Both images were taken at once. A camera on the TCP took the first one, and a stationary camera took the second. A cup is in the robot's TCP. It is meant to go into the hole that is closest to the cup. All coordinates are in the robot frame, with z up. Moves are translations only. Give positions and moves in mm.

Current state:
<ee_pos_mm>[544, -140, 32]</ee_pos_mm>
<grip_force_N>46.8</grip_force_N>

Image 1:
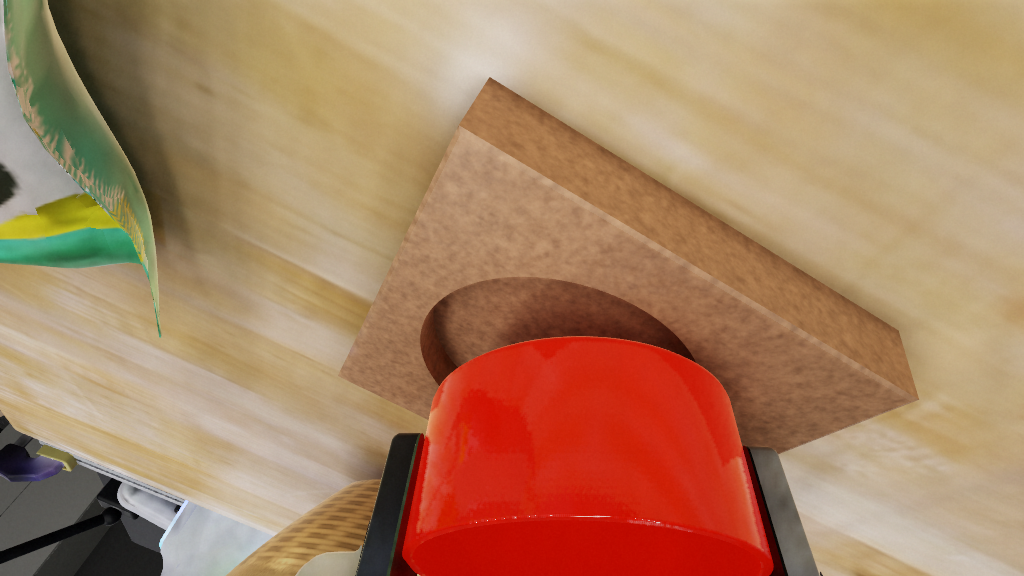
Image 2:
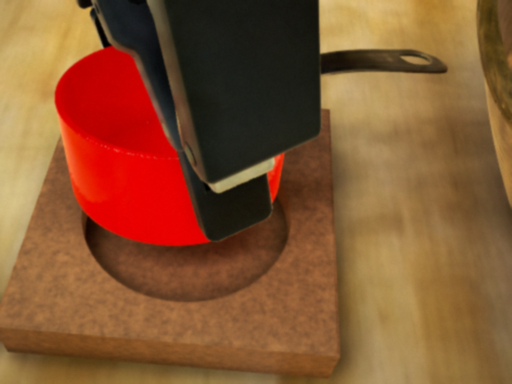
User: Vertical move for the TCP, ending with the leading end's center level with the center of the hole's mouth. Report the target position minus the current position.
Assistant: [0, 0, -9]
